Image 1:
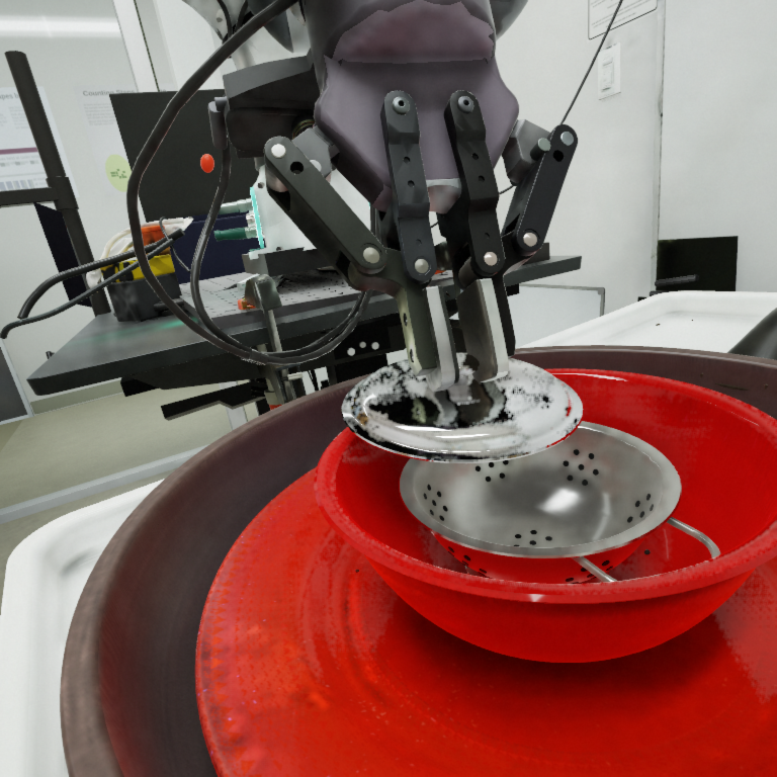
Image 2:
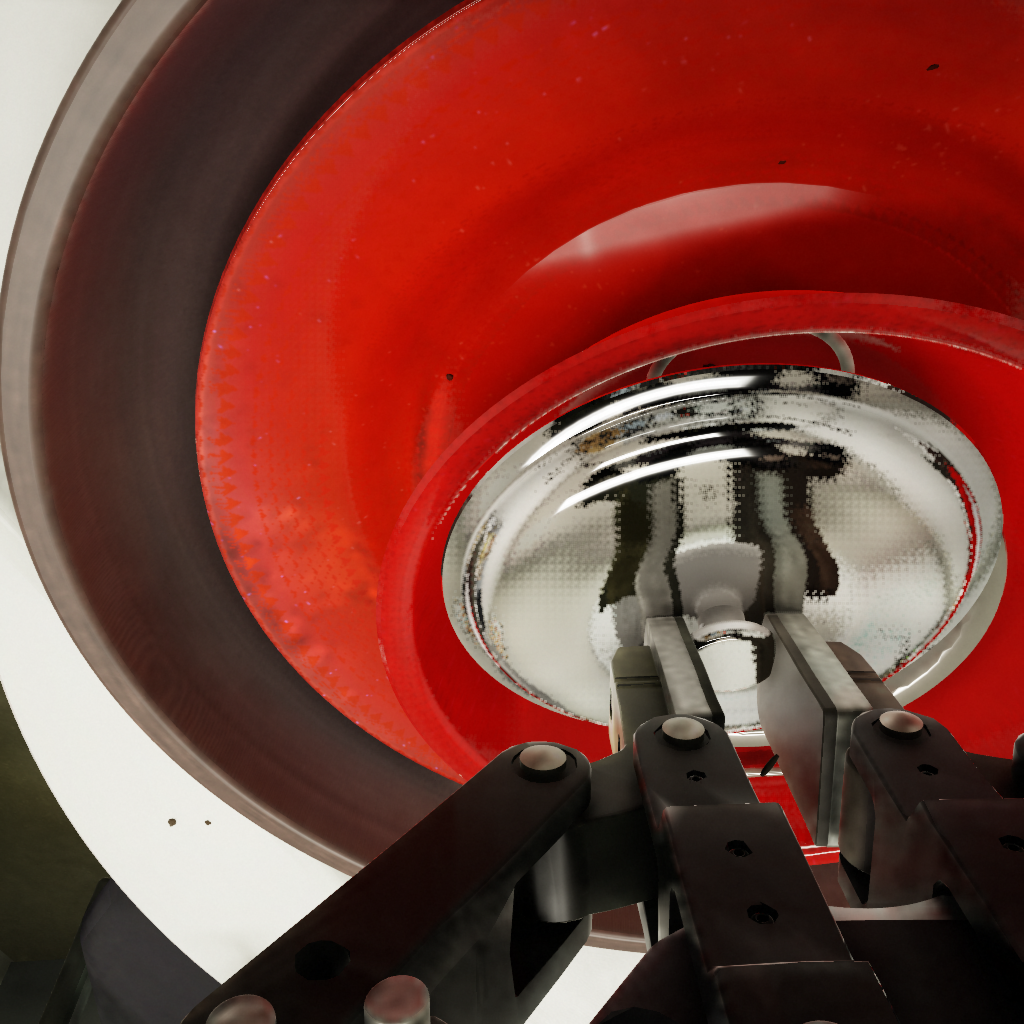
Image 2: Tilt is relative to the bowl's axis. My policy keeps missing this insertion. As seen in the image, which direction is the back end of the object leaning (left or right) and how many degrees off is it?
Right, 2.4 degrees
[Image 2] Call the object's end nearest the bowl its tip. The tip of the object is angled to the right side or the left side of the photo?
It is angled to the left side.
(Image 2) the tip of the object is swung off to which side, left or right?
left
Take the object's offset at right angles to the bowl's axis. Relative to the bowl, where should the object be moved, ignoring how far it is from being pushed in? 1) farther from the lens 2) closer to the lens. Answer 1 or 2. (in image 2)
1
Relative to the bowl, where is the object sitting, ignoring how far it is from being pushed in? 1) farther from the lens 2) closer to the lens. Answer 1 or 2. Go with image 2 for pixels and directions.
2
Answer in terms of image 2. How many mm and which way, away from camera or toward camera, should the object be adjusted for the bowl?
33 mm away from the camera.
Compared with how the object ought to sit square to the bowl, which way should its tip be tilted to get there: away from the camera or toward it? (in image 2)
Away from the camera
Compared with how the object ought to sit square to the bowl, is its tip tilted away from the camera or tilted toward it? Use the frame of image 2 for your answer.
Toward it
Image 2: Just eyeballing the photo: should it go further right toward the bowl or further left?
It should go further right.
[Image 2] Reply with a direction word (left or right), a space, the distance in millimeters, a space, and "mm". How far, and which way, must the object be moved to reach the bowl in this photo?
right 8 mm
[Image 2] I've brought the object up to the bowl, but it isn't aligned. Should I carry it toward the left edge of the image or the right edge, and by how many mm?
The right edge, 8 mm
